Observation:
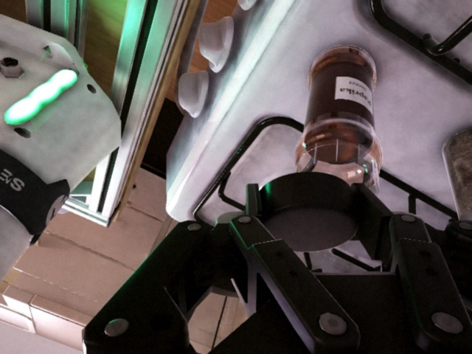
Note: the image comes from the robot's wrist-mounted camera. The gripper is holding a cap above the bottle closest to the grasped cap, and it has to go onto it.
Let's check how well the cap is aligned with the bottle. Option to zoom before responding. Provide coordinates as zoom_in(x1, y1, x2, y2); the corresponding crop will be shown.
zoom_in(200, 80, 440, 320)
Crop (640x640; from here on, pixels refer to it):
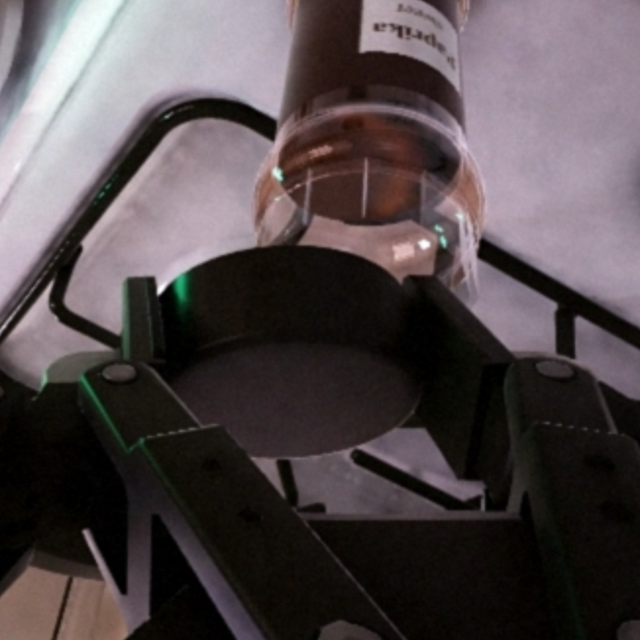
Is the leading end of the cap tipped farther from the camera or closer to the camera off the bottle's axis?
closer
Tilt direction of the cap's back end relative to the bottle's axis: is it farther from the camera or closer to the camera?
farther
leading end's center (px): [275, 320]
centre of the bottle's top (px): [359, 291]
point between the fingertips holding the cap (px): [272, 316]
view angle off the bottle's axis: 49°
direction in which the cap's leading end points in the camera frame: [0.04, -0.80, 0.60]
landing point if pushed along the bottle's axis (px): [281, 280]
